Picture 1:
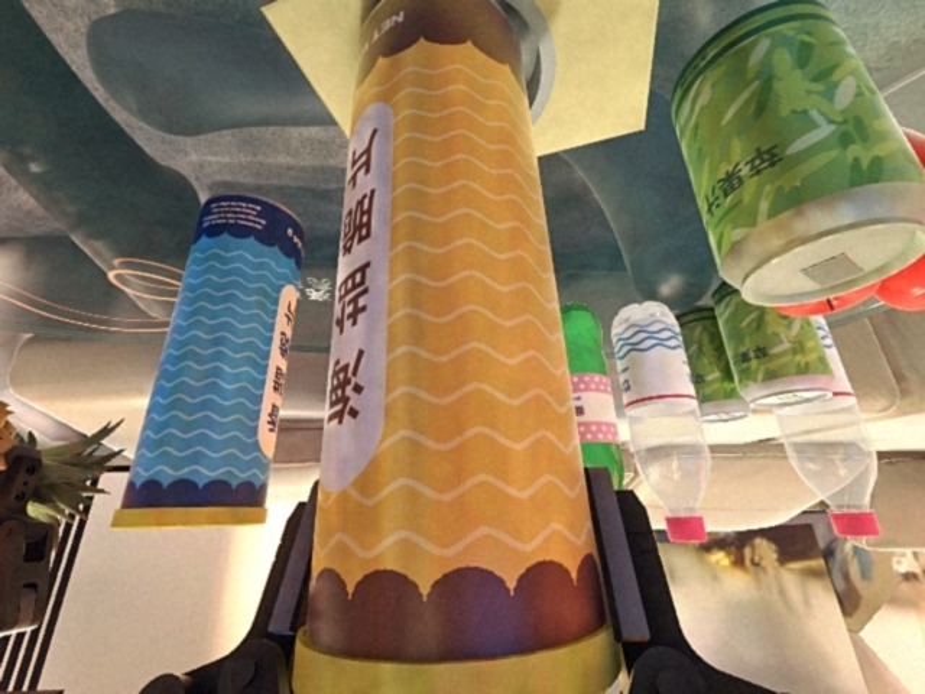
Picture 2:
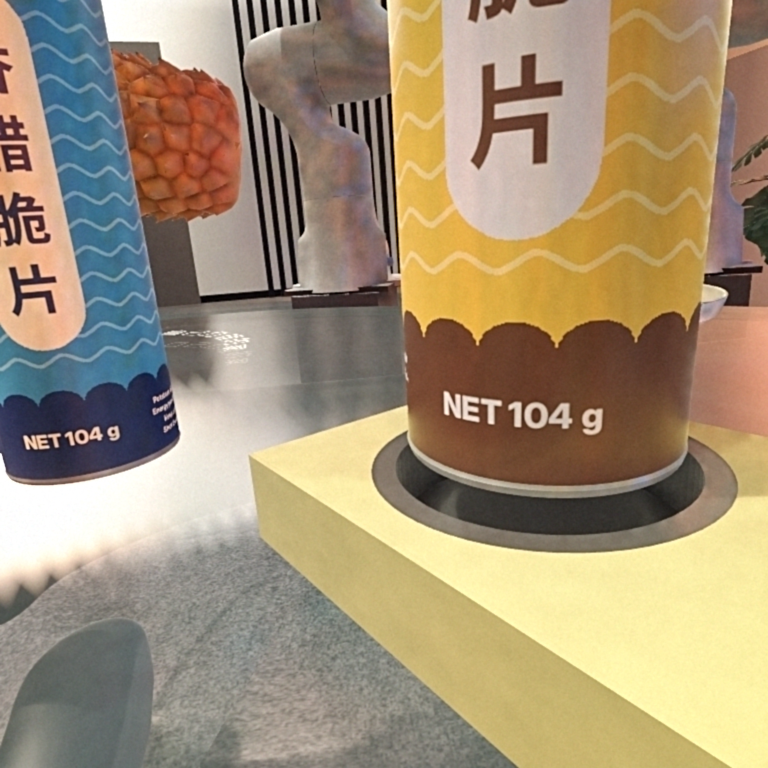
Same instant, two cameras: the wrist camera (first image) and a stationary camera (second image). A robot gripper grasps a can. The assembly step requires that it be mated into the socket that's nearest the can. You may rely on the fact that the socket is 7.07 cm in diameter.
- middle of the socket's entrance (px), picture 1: (458, 84)
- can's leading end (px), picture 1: (440, 76)
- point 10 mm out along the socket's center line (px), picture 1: (459, 100)
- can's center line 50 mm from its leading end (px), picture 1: (443, 166)
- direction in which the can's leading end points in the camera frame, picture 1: [-0.04, -0.92, 0.39]
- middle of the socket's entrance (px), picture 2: (539, 458)
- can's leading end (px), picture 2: (538, 436)
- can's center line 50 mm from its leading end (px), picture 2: (542, 237)
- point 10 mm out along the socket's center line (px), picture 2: (539, 420)
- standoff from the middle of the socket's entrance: 2.3 mm
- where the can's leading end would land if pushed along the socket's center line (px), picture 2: (538, 444)
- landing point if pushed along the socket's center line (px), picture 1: (440, 72)
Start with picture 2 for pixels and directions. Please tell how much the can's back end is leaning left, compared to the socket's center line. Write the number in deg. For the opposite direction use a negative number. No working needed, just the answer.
-1.1
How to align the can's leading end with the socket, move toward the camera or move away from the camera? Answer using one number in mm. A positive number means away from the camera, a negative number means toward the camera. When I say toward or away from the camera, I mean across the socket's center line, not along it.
-9.2
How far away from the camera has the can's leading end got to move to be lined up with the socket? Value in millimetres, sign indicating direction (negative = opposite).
-9.2
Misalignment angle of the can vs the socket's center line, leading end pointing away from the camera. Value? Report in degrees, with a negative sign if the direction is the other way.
0.6
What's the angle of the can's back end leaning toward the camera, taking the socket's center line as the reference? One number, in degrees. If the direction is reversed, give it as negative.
0.6
